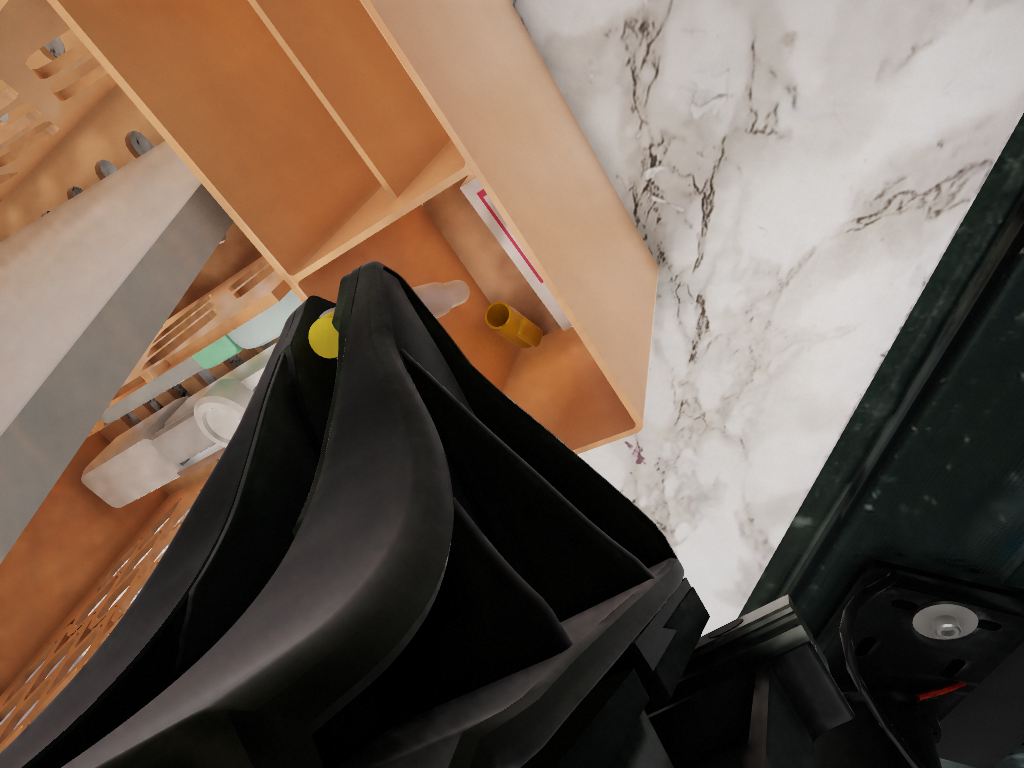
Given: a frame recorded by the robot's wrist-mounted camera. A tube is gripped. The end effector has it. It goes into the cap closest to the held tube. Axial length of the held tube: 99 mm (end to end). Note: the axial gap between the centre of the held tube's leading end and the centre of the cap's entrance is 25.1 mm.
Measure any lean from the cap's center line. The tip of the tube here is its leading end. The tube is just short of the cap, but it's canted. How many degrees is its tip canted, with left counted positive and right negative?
+10.9°
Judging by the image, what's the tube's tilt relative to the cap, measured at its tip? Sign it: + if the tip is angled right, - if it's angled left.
-10.9°
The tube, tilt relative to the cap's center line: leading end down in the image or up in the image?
Up
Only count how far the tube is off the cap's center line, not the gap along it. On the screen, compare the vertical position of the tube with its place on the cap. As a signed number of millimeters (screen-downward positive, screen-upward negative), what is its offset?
-0.9 mm
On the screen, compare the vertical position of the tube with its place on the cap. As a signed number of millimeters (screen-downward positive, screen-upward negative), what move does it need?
+0.9 mm
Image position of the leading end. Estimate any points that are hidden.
(457, 292)
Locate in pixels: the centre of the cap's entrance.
(497, 315)
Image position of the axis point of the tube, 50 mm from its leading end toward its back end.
(410, 308)
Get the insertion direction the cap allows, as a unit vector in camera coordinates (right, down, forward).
[0.36, 0.18, 0.91]
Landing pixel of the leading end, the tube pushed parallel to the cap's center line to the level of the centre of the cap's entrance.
(489, 313)
